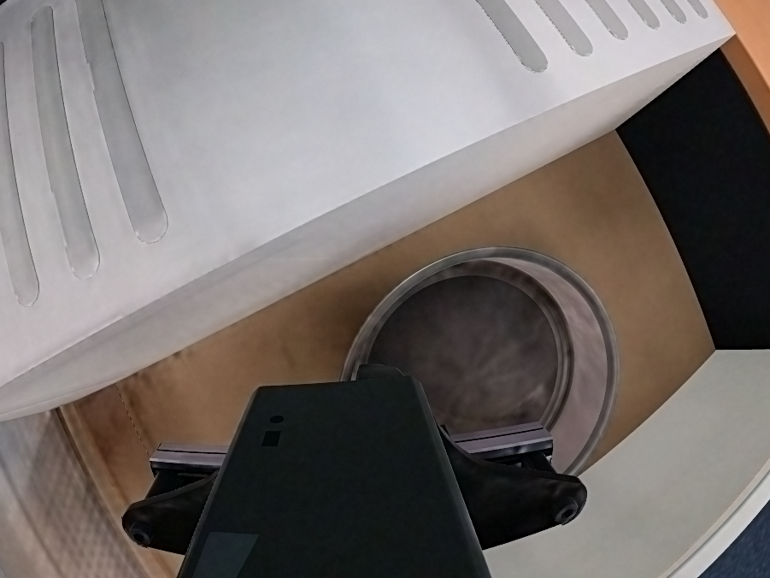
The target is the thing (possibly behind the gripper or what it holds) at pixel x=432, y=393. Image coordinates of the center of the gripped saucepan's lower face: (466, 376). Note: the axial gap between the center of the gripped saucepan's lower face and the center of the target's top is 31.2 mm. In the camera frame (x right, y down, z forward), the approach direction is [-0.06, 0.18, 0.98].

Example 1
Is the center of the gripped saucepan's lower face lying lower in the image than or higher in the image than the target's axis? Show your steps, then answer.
Leading end at (466, 376), target at (432, 393)
Gap along the axis ≈ 31.2 mm
Pushed straight on, it lands at (446, 369)
Its miss has a component of 23.8 px up in the image
Scale that way ≈ 2.2 px/mm
Offset = 23.8 / 2.2 = 10.8 mm
Answer: higher
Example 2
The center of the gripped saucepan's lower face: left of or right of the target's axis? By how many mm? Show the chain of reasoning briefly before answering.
Leading end at (466, 376), target at (432, 393)
Gap along the axis ≈ 31.2 mm
Pushed straight on, it lands at (446, 369)
Its miss has a component of 14.1 px right
Scale that way ≈ 2.19 px/mm
Offset = 14.1 / 2.19 = 6.4 mm
Answer: right, 6.4 mm
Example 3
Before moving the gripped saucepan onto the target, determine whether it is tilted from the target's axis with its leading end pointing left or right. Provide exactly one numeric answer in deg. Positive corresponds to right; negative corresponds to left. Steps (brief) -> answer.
Leading end at (466, 376)
20 mm back along its center line: (484, 393)
If it were straight, that would be at (483, 382)
The difference has a component of 0.9 px right
At about 2.82 px/mm, that's 0.9 / 2.82 = 0.3 mm
Its tail end leans asin(0.3 / 20) = 1° that way, so its leading end points left
Answer: -1
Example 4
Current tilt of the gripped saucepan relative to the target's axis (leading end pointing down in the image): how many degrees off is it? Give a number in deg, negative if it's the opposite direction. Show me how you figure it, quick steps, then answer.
Leading end at (466, 376)
20 mm back along its center line: (484, 393)
If it were straight, that would be at (483, 382)
The difference has a component of 10.7 px down in the image
At about 2.93 px/mm, that's 10.7 / 2.93 = 3.7 mm
Its tail end leans asin(3.7 / 20) = 11° that way, so its leading end points up in the image
Answer: -11
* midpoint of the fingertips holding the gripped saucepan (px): (348, 397)
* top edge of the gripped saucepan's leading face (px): (471, 261)
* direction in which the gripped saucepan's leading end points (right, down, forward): [-0.08, -0.01, 1.00]
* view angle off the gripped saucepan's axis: 24°
